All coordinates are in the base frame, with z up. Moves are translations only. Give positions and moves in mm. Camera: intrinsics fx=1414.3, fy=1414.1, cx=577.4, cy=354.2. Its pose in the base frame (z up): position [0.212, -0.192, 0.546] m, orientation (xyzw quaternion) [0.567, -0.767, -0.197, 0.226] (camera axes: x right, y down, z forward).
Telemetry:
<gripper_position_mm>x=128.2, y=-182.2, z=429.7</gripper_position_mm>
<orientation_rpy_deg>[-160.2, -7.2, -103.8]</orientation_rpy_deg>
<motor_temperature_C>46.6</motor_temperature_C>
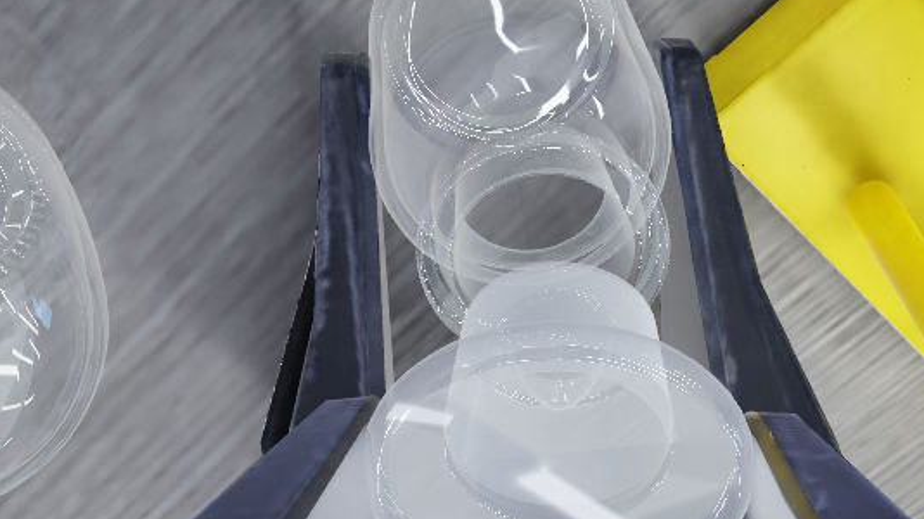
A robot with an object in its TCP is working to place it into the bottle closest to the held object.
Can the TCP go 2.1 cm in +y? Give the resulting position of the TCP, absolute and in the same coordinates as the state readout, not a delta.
x=128.2, y=-161.2, z=429.7
